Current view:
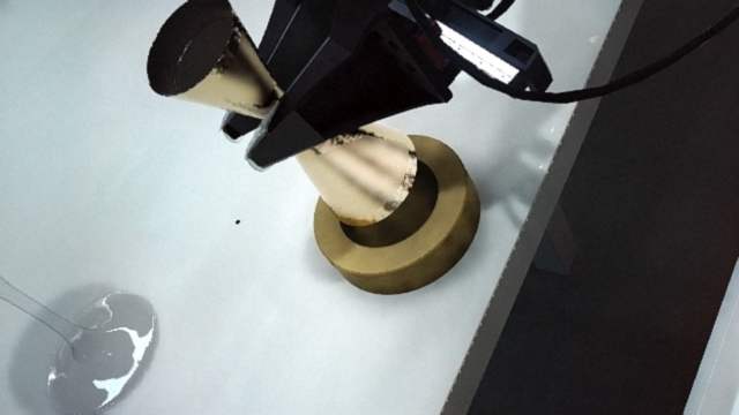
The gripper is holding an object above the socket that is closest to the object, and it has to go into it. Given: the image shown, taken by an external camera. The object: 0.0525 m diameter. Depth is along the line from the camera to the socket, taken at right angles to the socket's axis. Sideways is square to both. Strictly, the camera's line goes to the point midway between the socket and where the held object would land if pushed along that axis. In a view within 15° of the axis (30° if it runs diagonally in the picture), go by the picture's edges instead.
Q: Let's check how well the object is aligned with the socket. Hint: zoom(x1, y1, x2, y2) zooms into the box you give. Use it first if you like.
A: zoom(100, 0, 500, 400)
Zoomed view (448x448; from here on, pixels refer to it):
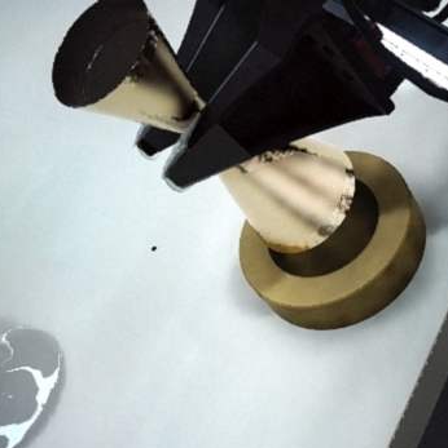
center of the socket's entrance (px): [321, 224]
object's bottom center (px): [301, 196]
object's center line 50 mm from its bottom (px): [232, 145]
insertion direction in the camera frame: [0.41, 0.53, 0.74]
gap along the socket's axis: 15.4 mm
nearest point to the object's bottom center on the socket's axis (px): [307, 205]
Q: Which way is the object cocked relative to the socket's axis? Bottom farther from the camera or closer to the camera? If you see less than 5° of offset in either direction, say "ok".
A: ok
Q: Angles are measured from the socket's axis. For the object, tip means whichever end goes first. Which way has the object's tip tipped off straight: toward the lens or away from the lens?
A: Away from the lens, by 4°.
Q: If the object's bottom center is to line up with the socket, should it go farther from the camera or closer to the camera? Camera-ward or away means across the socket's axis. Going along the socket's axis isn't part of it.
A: closer
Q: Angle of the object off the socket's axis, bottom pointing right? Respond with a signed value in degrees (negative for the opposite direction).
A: +12
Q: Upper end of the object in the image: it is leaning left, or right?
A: left
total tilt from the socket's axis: 13°
